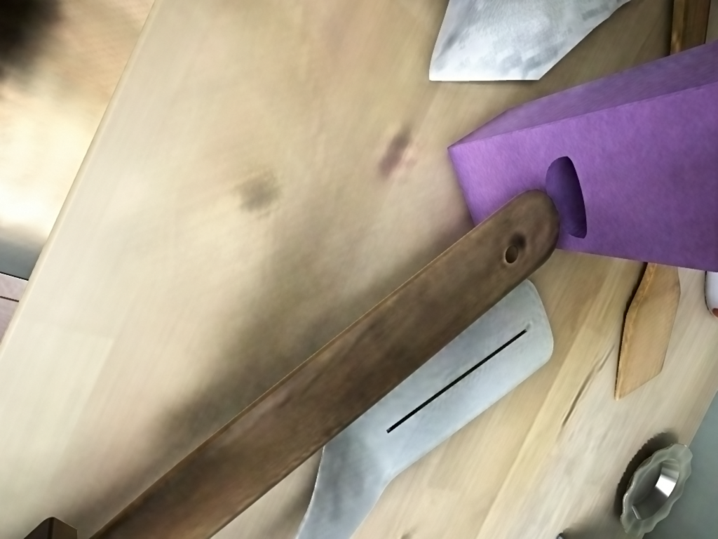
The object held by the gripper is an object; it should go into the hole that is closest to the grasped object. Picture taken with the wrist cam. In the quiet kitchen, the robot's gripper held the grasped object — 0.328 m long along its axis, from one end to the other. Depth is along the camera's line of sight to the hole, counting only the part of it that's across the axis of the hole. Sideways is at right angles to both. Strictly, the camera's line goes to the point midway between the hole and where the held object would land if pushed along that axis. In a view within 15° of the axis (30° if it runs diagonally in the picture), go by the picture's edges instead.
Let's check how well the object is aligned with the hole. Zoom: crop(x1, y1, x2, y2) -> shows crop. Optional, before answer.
crop(250, 40, 640, 430)
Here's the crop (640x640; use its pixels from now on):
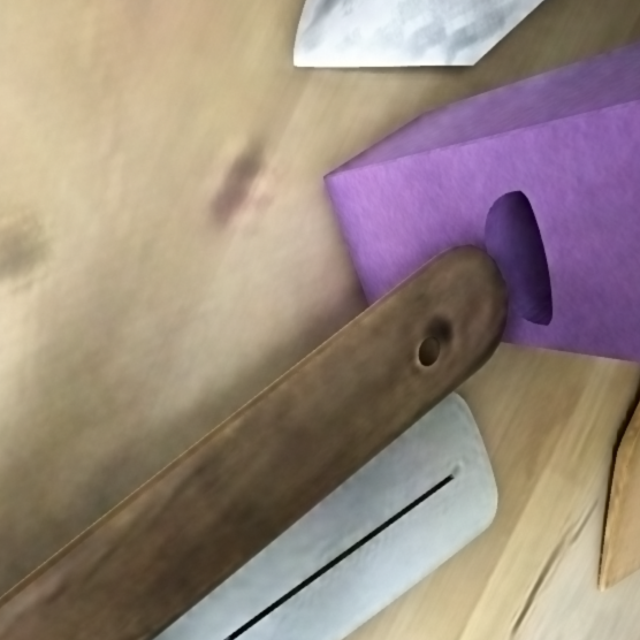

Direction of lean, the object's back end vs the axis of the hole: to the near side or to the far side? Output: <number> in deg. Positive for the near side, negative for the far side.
1

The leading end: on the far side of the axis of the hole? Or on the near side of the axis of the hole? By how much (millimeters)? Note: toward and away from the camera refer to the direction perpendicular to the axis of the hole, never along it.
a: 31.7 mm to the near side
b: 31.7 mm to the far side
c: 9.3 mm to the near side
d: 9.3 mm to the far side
d

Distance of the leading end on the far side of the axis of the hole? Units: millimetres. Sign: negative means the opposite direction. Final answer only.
9.3

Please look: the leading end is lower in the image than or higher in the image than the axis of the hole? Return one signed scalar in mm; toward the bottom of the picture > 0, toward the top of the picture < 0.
0.0

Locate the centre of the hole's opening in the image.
(516, 261)

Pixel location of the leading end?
(484, 286)

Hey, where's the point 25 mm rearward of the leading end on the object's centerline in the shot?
(405, 349)

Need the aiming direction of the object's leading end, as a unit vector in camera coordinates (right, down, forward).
[0.79, -0.56, 0.24]

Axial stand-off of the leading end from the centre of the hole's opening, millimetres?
0.9 mm

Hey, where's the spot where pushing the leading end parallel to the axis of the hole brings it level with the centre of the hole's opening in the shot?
(487, 284)

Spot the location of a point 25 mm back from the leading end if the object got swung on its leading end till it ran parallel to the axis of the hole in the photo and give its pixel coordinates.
(403, 349)
